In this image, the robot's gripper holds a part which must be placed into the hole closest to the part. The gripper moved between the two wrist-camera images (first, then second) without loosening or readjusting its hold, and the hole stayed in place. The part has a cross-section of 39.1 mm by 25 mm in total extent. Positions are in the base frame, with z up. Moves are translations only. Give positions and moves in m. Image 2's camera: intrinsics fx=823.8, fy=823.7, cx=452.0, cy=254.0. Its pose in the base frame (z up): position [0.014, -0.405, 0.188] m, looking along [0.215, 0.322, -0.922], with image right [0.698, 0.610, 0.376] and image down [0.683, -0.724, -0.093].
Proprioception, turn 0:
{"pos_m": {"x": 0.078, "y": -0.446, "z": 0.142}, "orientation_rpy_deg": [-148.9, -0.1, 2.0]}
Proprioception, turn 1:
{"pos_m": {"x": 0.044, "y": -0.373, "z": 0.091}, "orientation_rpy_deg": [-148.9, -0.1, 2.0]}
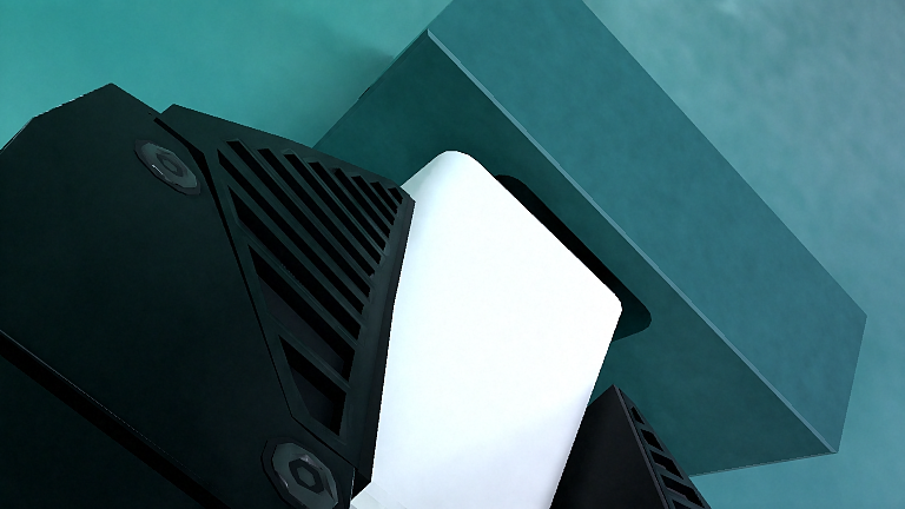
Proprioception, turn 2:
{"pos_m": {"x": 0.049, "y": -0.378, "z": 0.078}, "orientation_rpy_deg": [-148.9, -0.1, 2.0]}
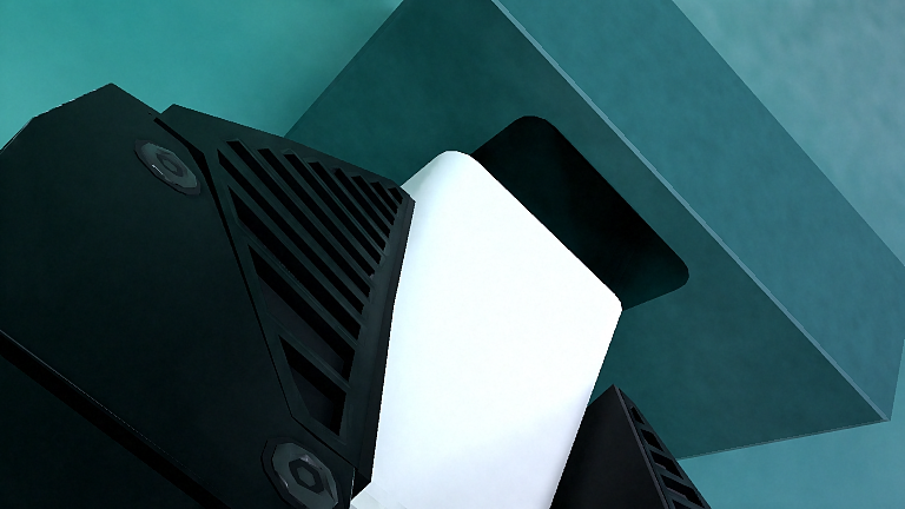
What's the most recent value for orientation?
[-148.9, -0.1, 2.0]
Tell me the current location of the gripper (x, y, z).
{"x": 0.049, "y": -0.378, "z": 0.078}
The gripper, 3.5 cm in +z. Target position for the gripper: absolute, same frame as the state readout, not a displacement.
{"x": 0.049, "y": -0.378, "z": 0.113}
